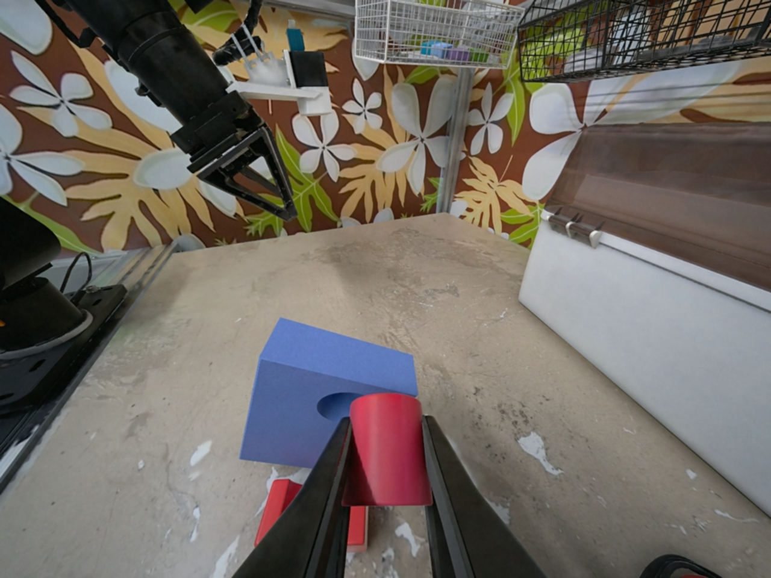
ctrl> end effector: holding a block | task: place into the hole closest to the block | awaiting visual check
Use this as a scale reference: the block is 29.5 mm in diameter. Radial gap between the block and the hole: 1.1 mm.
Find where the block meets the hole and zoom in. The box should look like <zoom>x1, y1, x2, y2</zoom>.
<zoom>240, 240, 520, 520</zoom>
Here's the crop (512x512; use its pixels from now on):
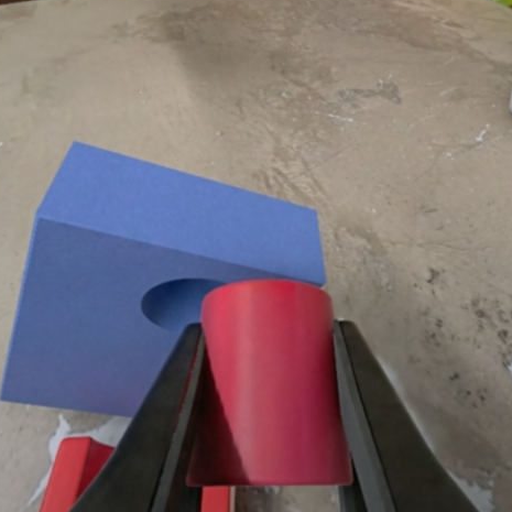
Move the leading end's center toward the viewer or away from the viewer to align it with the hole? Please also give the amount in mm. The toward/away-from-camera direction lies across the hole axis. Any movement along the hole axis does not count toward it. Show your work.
Leading end at [267, 301], hole at [197, 308]
Gap along the axis ≈ 11.3 mm
Pushed straight in, it lands at [266, 256]
Its miss has a component of 54.3 px toward the viewer
Scale that way ≈ 2.04 px/mm
Offset = 54.3 / 2.04 = 26.6 mm
Answer: Away, 26.6 mm
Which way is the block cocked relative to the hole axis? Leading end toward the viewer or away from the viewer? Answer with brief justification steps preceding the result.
If it were straight, the block would be seen about 62° from end-on
It's seen about 73° from end-on
Its rear end leans 73 - 62 = 11° away from the viewer, so its leading end points toward the viewer
Answer: Toward
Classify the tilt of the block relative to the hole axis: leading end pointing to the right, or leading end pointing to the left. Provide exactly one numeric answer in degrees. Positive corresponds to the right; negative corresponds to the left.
0
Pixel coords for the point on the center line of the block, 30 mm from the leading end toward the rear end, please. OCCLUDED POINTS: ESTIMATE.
[269, 483]
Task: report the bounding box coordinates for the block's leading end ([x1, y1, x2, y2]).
[202, 277, 332, 320]
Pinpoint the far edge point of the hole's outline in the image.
[198, 335]
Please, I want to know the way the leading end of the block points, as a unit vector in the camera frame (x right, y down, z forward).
[-0.01, -0.72, 0.69]
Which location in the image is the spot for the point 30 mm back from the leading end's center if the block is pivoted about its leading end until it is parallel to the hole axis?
[271, 478]
